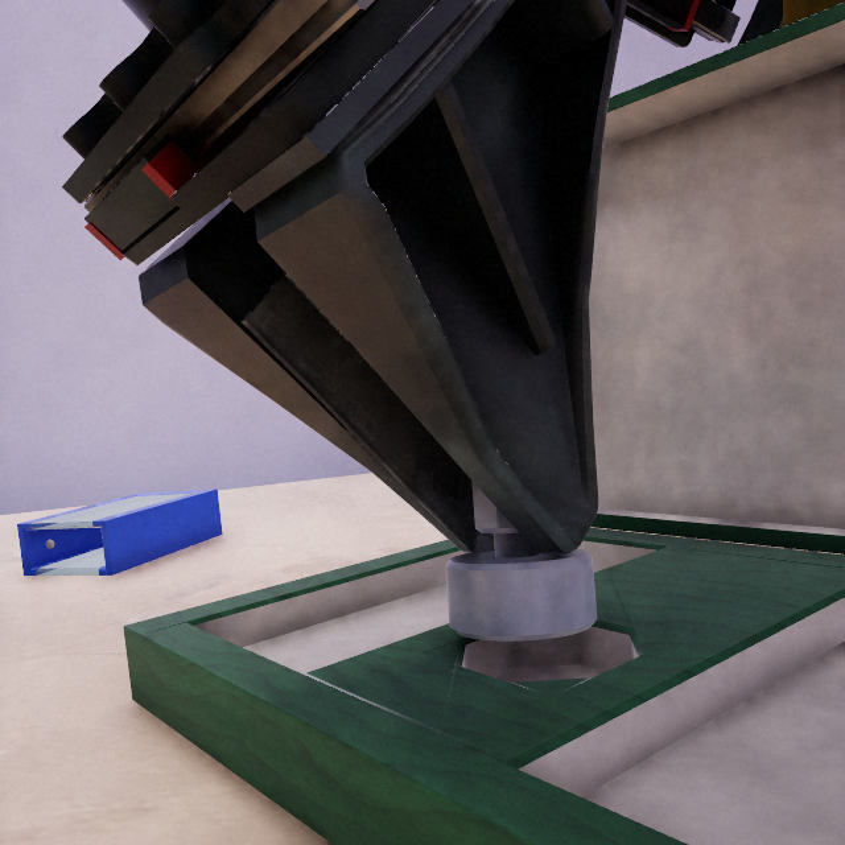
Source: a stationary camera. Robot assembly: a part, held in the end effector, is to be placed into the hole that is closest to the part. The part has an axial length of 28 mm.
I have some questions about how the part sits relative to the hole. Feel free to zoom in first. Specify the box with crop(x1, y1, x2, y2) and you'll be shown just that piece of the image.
crop(280, 415, 710, 845)
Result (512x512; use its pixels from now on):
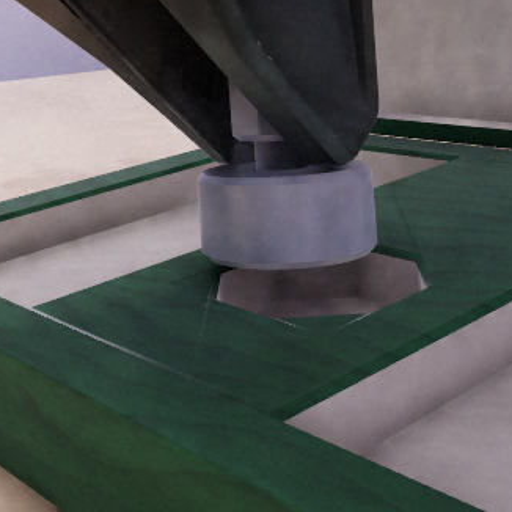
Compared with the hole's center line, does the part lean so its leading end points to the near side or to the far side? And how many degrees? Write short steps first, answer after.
If it were straight, the part would be seen about 72° from end-on
It's seen about 79° from end-on
Its back end leans 79 - 72 = 7° to the far side, so its leading end points to the near side
Final answer: 7° to the near side
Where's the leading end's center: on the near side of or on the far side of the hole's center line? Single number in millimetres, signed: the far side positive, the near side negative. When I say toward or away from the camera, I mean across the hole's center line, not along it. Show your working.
Leading end at (289, 251), hole at (317, 275)
Gap along the axis ≈ 2.2 mm
Pushed straight in, it lands at (290, 266)
Its miss has a component of 10.5 px to the far side
Scale that way ≈ 2.28 px/mm
Offset = 10.5 / 2.28 = 4.6 mm
Final answer: 4.6
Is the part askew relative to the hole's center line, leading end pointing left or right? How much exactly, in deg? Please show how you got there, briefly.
Leading end at (289, 251)
10 mm back along its center line: (284, 184)
If it were straight, that would be at (282, 186)
The difference has a component of 1.3 px right
At about 6.75 px/mm, that's 1.3 / 6.75 = 0.2 mm
Its back end leans asin(0.2 / 10) = 1° that way, so its leading end points left
Final answer: 1° left
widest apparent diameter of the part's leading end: 175 px
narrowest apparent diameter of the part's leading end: 35 px
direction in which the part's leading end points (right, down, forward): [0.07, 1.00, -0.06]
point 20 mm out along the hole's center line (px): (304, 138)
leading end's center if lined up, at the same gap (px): (316, 260)
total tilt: 7°
